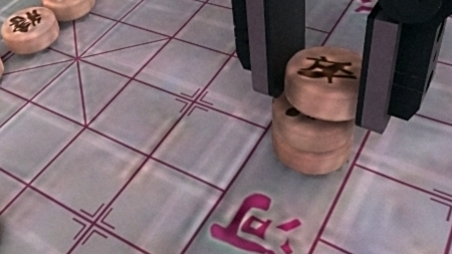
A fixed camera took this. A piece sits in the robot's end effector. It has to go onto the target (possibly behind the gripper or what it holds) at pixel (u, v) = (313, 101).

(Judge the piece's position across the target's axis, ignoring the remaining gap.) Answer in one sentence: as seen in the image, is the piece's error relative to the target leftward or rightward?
Its error is rightward.
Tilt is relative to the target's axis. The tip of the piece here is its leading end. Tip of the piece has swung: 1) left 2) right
1
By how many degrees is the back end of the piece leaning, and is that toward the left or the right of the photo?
3°, toward the right.
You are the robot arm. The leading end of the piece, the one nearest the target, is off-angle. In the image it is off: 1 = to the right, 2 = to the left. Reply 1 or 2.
2
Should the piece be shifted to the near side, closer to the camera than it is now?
No
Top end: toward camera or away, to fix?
toward
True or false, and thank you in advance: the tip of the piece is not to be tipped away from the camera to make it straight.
False
